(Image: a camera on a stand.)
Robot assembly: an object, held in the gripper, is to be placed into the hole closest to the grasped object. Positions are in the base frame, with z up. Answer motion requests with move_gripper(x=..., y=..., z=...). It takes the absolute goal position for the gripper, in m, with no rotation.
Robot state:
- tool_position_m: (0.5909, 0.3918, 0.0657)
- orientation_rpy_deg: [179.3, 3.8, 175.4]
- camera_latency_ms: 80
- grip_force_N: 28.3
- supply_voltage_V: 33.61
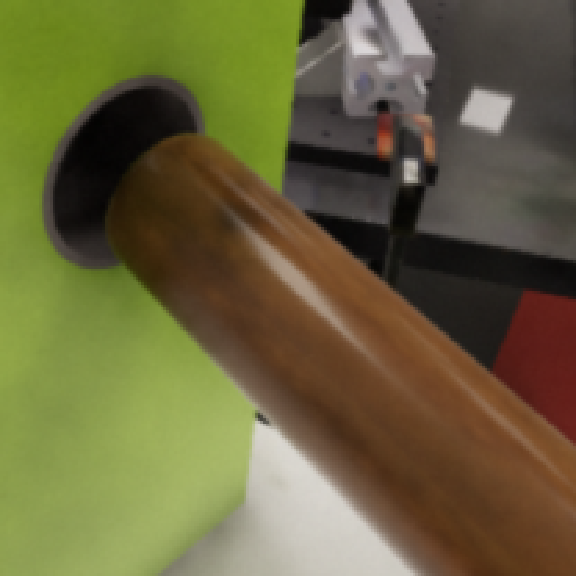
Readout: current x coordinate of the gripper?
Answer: 0.5909 m
